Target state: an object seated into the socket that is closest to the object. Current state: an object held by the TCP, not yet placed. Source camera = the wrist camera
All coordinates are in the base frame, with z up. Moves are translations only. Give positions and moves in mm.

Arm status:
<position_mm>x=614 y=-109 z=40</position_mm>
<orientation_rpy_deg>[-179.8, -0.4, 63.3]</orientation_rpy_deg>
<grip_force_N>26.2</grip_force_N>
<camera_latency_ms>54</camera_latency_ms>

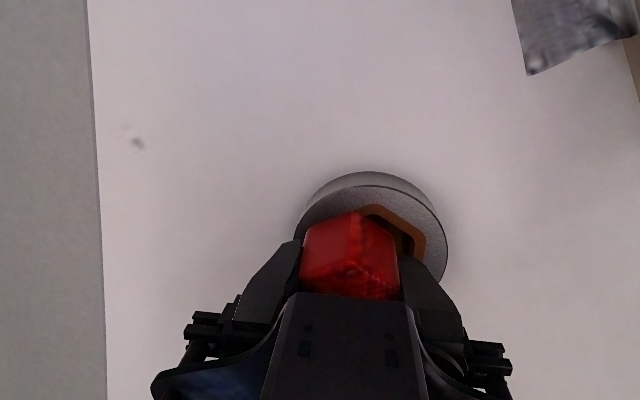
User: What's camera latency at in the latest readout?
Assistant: 54 ms
